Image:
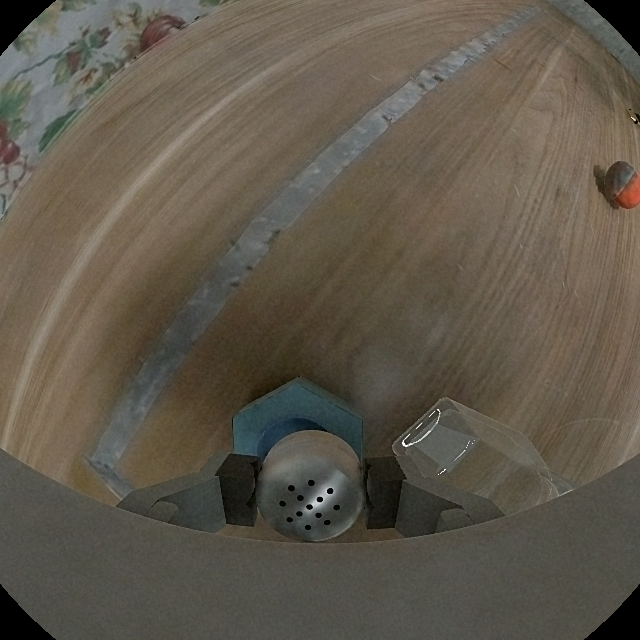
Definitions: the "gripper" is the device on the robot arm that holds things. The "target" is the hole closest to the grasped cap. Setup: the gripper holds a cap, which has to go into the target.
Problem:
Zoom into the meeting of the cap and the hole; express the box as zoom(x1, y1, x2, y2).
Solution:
zoom(210, 330, 420, 540)
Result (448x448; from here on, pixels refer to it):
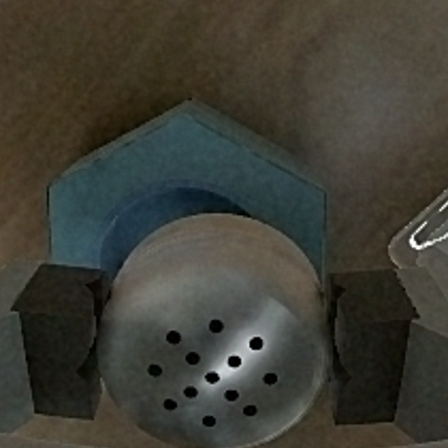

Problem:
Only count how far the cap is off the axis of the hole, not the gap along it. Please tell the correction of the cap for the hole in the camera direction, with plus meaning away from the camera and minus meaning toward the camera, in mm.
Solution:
+3.3 mm

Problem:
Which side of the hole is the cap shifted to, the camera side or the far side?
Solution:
The camera side, 3.3 mm.

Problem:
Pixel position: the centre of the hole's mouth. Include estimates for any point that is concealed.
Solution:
[185, 268]

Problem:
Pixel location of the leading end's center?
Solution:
[217, 311]

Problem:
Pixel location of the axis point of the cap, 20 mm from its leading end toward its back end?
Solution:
[213, 368]

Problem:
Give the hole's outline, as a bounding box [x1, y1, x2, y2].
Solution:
[100, 187, 272, 341]

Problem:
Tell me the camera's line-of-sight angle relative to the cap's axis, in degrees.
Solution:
22°

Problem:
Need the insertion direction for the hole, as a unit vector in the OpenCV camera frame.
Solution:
[-0.01, 0.09, 1.00]

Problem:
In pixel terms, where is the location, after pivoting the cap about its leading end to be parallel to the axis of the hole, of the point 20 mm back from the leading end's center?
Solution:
[214, 377]

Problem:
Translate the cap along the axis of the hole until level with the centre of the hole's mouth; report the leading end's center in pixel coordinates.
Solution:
[220, 257]
